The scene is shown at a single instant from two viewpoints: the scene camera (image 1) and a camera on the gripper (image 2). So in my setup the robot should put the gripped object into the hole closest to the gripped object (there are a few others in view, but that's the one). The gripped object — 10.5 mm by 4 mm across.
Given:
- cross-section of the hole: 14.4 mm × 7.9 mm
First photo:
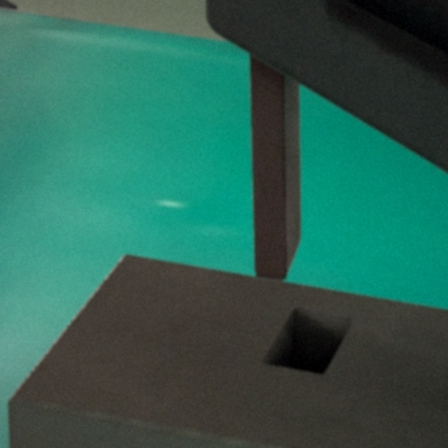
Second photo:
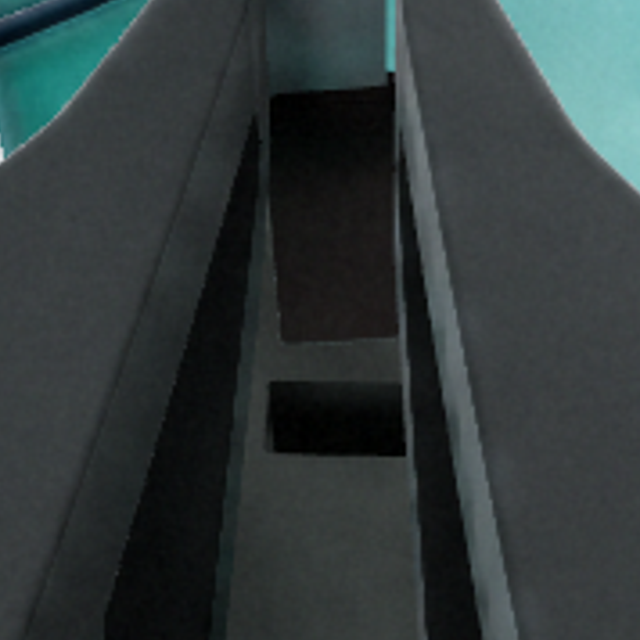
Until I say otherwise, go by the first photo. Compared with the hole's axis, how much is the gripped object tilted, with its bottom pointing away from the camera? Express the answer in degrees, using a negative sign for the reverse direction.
0
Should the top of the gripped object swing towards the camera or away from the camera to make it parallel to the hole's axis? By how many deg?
0°
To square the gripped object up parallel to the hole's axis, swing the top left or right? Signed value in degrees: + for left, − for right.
-3
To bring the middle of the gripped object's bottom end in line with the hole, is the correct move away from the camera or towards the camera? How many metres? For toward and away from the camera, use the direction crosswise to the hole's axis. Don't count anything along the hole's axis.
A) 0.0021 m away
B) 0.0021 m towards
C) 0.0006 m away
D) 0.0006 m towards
D
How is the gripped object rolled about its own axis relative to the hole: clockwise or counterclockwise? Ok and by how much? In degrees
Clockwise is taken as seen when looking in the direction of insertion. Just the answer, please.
6° counterclockwise
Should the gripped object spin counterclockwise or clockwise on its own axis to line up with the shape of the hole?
Clockwise
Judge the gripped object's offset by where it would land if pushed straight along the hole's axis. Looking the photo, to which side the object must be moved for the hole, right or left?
Right
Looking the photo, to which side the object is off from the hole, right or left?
Left
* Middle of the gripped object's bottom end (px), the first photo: (278, 264)
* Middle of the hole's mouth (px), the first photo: (309, 340)
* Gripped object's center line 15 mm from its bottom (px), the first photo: (276, 152)
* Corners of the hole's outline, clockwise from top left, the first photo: (294, 307), (355, 317), (324, 374), (260, 363)
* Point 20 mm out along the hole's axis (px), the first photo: (314, 194)
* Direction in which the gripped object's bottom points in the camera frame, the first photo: [0.02, 0.91, 0.42]
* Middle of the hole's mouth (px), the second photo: (348, 418)
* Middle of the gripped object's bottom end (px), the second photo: (342, 329)
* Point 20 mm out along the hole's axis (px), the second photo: (345, 311)
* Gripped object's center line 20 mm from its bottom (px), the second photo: (337, 194)
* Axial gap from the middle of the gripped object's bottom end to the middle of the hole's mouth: 0.0100 m
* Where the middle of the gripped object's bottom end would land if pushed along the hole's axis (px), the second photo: (343, 381)
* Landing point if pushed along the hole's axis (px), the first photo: (276, 336)
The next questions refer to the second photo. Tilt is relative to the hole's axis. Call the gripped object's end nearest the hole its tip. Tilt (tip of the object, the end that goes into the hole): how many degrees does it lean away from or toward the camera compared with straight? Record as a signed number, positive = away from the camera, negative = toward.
-3°
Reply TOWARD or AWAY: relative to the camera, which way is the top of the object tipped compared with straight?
AWAY
